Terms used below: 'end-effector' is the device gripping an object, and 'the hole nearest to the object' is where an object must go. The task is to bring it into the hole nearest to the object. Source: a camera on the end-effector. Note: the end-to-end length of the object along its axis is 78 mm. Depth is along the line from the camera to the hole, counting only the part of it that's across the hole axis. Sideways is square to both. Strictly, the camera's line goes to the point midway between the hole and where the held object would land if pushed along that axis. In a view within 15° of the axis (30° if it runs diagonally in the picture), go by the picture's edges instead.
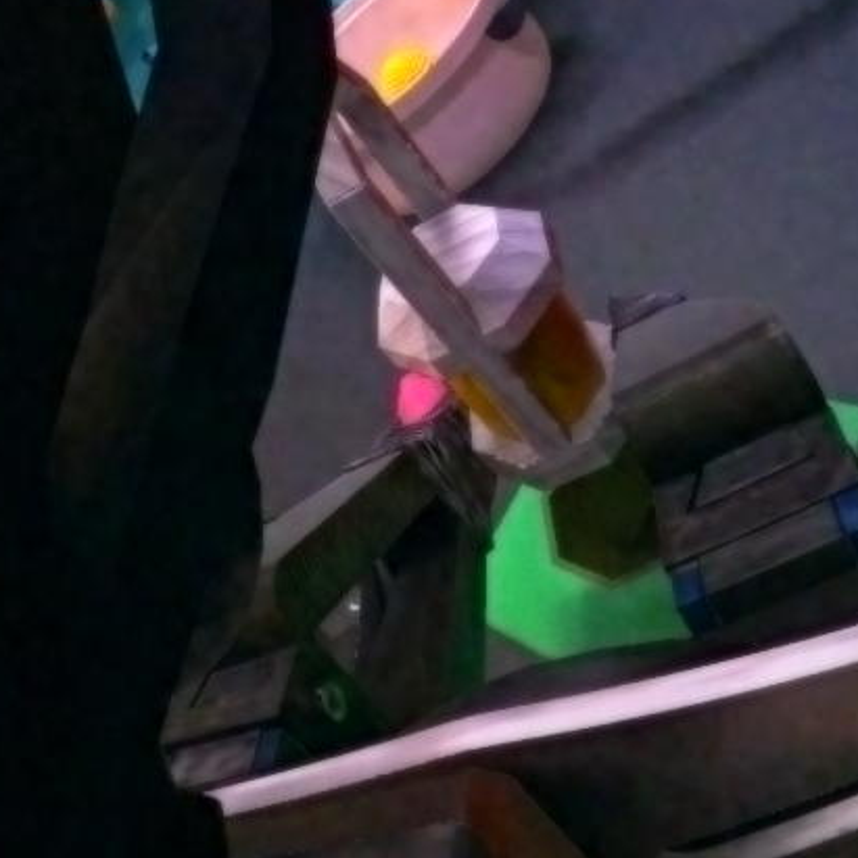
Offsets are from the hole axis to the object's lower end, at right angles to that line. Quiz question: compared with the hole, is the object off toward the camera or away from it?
Toward it
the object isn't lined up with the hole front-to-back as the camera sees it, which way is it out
forward, toward the camera
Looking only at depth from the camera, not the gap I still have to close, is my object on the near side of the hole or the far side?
It's on the near side.
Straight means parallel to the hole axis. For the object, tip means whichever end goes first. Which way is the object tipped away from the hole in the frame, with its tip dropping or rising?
dropping
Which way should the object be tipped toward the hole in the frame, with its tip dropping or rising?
rising
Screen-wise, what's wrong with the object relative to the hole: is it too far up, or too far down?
It's too far up on the screen.
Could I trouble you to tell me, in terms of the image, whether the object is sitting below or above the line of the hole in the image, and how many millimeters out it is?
Above, 3 mm
